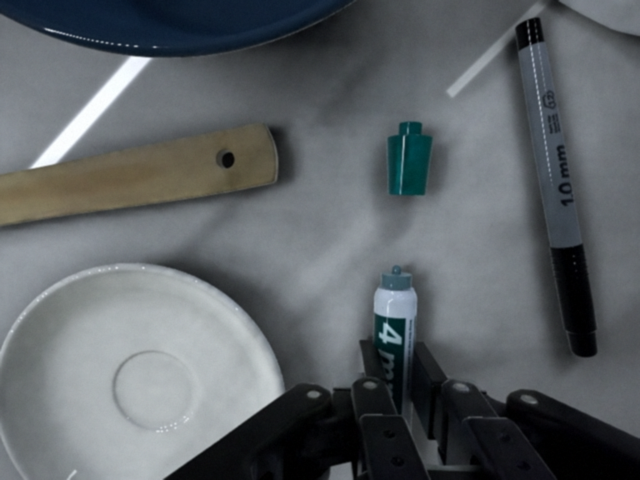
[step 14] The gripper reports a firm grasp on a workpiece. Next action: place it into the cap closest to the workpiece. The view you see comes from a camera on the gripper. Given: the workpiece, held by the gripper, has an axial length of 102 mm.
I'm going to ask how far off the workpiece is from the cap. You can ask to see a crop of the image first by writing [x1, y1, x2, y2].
[230, 140, 490, 400]
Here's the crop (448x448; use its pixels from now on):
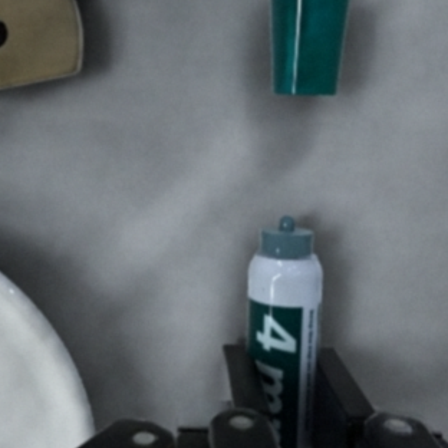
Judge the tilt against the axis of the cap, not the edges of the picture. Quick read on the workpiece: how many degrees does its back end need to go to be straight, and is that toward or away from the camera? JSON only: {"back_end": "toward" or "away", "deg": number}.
{"back_end": "away", "deg": 3}
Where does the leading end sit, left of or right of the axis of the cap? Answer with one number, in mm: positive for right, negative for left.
-2.4
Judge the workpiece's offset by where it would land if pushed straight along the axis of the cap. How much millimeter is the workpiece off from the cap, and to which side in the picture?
2.4 mm to the left
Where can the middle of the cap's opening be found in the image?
(304, 95)
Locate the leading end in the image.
(287, 215)
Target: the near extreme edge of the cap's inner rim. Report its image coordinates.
(304, 95)
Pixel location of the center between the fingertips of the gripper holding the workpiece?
(275, 382)
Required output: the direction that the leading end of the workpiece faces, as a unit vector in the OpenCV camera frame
[0.02, -1.00, -0.08]
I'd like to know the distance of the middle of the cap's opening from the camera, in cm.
15.5 cm
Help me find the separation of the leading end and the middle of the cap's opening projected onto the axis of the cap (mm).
28.9 mm
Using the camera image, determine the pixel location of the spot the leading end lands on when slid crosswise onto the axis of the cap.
(297, 216)
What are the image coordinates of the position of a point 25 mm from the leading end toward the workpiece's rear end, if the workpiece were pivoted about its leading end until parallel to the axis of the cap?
(282, 315)
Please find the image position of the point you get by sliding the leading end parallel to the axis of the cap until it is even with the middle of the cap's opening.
(293, 94)
